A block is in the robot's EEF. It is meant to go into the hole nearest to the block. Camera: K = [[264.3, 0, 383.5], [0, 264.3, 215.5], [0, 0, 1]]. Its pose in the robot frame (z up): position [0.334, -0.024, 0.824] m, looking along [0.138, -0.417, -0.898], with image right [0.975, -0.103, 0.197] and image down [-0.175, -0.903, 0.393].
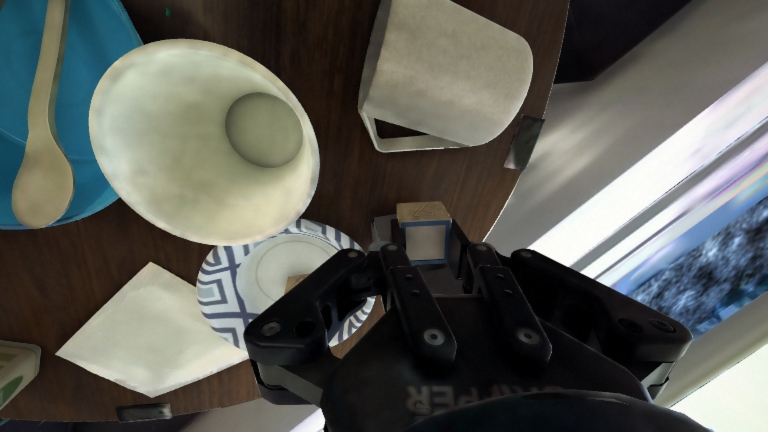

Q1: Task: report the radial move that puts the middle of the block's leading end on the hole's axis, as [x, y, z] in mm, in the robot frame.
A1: [6.3, 4.5, -17.1]

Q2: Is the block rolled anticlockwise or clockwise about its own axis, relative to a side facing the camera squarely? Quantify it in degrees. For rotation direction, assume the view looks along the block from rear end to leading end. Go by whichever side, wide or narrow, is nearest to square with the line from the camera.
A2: 9.5° anticlockwise

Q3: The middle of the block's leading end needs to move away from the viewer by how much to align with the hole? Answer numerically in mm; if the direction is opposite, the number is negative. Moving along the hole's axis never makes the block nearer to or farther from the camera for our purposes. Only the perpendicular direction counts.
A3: 19

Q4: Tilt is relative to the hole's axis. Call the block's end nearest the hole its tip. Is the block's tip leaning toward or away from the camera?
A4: It's leaning toward the camera.

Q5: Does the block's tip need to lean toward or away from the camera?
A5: It needs to lean away from the camera.

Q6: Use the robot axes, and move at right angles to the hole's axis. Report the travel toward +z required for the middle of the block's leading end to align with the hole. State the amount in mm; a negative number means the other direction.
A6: -17

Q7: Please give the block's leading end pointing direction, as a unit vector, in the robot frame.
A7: [-0.06, -1.00, 0.01]

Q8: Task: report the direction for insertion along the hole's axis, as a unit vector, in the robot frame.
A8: [0.00, -0.97, -0.25]

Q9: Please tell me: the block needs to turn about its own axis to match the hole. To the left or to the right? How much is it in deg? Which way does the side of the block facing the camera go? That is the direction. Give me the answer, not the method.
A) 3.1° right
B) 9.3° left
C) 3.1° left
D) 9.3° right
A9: D

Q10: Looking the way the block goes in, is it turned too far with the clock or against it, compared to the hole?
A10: With it
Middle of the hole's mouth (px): (420, 255)
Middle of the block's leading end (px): (421, 252)
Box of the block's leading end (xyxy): [397, 240, 450, 266]
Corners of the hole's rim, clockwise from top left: (395, 244), (433, 237), (449, 267), (405, 275)
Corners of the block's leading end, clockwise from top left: (397, 242), (439, 240), (450, 264), (400, 266)
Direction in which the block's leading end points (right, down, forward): [0.04, 0.92, 0.40]
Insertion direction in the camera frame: [0.05, 0.78, 0.63]
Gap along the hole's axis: 23 mm
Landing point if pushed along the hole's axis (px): (420, 274)
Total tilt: 15.6°
